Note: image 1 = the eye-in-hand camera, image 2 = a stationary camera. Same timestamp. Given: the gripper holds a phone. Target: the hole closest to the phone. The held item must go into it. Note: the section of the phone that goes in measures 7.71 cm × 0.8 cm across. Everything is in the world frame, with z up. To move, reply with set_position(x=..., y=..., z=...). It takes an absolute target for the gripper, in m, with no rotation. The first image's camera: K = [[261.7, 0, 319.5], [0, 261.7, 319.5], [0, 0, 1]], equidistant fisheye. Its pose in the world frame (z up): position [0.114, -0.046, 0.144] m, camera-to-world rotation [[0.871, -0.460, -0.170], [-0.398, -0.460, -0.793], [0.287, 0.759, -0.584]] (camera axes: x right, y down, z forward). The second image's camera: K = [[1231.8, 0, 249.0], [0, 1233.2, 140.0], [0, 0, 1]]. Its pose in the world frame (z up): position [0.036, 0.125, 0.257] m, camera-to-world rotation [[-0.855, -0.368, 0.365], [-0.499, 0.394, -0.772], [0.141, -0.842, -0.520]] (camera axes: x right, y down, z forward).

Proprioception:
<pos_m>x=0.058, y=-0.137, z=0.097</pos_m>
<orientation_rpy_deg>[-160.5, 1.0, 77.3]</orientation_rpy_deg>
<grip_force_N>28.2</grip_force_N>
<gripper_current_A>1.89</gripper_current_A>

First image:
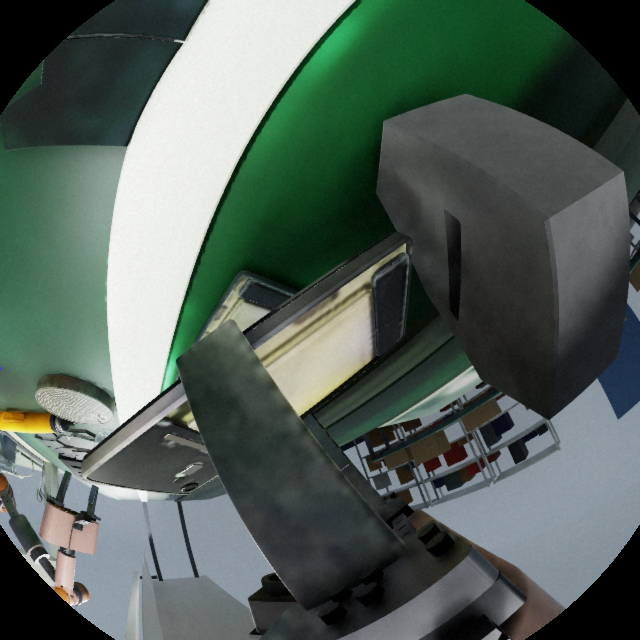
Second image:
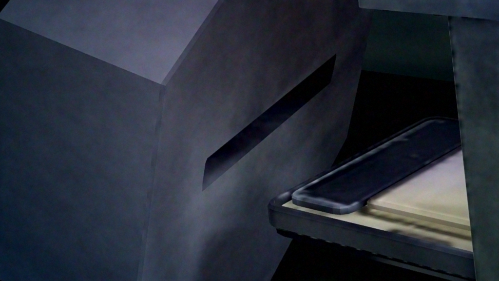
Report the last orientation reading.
[-160.5, 1.0, 77.3]
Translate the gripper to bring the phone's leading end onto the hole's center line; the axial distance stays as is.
set_position(x=0.058, y=-0.135, z=0.104)
